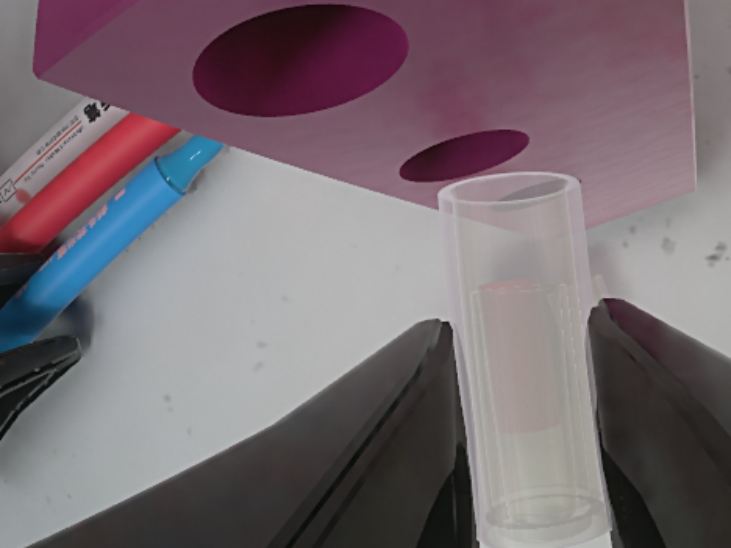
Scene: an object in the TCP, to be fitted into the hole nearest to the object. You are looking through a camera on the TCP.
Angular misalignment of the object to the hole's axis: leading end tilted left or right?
right
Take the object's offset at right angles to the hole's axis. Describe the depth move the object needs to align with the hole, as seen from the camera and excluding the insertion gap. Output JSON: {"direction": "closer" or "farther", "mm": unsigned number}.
{"direction": "farther", "mm": 8.5}
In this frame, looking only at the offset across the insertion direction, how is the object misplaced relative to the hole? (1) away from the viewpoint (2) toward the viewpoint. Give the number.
2
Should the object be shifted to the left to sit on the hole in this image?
Yes
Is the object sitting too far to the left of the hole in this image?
No
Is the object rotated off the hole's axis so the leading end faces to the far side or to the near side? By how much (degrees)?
near side, 1°
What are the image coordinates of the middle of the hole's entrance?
(464, 157)
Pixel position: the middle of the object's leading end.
(508, 189)
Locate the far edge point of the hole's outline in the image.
(471, 174)
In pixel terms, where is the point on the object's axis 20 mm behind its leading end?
(527, 379)
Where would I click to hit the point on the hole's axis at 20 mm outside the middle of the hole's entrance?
(511, 317)
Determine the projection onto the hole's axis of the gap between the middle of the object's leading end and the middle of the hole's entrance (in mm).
7.3 mm
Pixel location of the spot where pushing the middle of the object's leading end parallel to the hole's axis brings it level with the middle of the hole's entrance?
(490, 126)
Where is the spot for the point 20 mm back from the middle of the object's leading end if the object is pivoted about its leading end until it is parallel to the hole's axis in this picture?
(565, 371)
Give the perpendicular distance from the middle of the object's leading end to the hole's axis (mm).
9.3 mm
